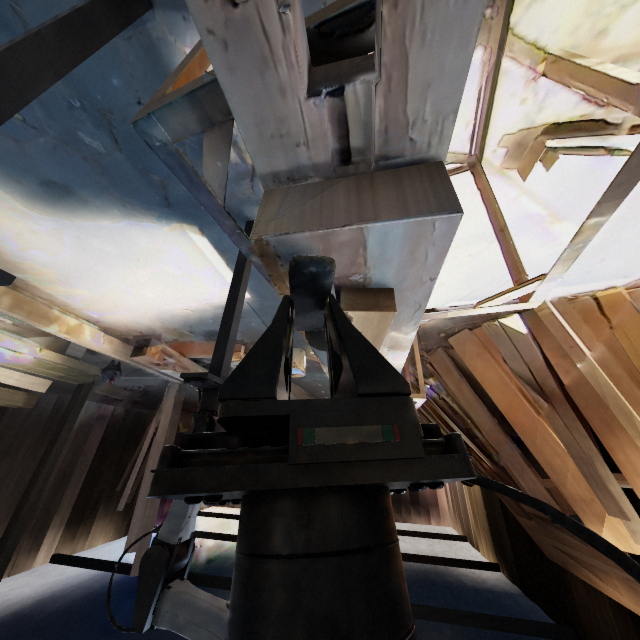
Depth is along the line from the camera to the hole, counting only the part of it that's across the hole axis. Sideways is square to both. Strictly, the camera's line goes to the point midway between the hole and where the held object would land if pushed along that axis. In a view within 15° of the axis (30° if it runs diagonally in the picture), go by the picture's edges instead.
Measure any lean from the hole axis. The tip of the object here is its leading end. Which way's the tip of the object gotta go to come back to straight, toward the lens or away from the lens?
Toward

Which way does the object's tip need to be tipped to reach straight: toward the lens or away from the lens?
Toward the lens, by 8°.

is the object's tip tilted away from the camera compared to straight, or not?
yes

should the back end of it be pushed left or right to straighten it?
left

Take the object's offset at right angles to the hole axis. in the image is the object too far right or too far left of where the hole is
too far left
